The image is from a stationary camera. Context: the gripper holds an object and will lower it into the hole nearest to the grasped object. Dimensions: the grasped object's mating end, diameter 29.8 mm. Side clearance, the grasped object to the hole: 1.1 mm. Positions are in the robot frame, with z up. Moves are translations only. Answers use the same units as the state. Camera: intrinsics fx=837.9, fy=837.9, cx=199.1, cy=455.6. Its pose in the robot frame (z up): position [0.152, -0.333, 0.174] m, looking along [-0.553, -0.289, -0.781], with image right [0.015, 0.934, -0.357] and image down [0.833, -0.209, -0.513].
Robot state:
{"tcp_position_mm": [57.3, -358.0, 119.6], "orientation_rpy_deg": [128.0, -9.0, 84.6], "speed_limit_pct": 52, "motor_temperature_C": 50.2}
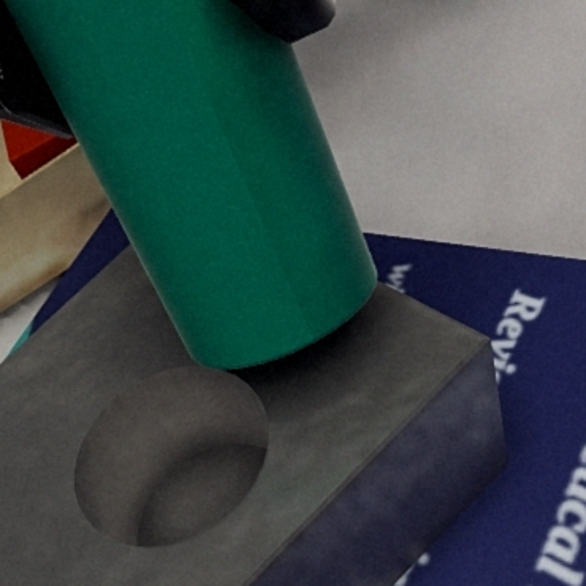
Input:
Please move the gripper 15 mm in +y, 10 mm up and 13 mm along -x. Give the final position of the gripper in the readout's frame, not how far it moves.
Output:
[44.3, -343.0, 129.6]
